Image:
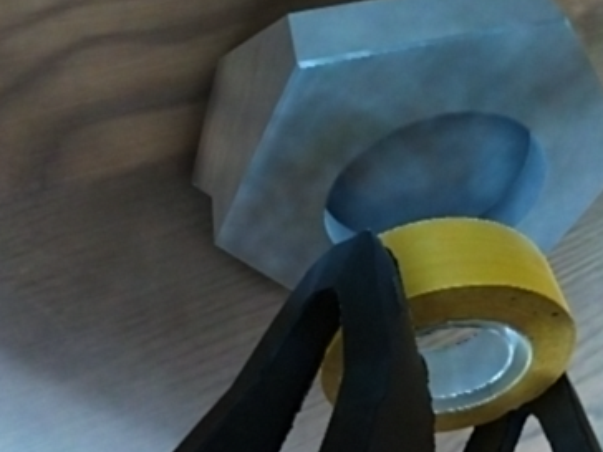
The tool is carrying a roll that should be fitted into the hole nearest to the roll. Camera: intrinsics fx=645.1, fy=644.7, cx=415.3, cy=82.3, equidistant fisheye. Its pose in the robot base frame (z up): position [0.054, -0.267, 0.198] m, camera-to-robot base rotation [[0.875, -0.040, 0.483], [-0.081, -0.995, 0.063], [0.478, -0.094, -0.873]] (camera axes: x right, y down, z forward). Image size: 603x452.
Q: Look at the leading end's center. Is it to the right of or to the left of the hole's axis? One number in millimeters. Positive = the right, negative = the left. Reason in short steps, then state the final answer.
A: Leading end at (435, 305), hole at (439, 200)
Gap along the axis ≈ 29.9 mm
Pushed straight in, it lands at (403, 209)
Its miss has a component of 37.1 px to the left
Scale that way ≈ 3.87 px/mm
Offset = 37.1 / 3.87 = 9.6 mm
=> -9.6
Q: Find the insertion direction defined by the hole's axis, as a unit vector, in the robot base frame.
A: [0.16, 0.67, -0.72]
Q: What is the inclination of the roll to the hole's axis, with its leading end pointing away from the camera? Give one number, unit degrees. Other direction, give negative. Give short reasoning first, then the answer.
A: Leading end at (435, 305)
10 mm back along its center line: (443, 338)
If it were straight, that would be at (447, 341)
The difference has a component of 3.4 px nearer to the camera
At about 2.0 px/mm, that's 3.4 / 2.0 = 1.7 mm
Its tail end leans asin(1.7 / 10) = 10° that way, so its leading end points further from the camera
=> +10
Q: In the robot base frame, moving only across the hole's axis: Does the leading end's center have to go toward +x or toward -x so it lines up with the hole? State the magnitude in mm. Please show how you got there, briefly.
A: Move to the right ≈ 9.6 mm, along [0.86, 0.26, 0.43]
Move further from the camera ≈ 1.5 mm, along [0.48, -0.70, -0.54]
x: 9.6 × 0.86 + 1.5 × 0.48 = 9.0 mm
=> 9.0 mm +x
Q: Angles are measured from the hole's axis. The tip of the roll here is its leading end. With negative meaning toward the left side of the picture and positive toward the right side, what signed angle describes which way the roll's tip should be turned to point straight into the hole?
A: -3°
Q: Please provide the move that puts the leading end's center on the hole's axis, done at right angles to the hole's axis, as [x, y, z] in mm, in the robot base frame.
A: [9.0, 1.4, 3.3]
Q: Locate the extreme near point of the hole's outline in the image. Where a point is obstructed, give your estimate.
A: (413, 121)
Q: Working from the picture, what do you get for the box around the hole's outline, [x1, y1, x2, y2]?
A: [324, 111, 545, 270]
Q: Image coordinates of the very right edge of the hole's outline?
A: (546, 160)
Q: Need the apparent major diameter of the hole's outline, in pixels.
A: 231
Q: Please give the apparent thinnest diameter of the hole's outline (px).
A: 145
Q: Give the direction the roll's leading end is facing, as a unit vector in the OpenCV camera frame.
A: [-0.16, -0.49, 0.86]
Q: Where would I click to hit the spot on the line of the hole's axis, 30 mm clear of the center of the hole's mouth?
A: (475, 294)
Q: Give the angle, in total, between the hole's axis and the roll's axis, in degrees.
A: 10
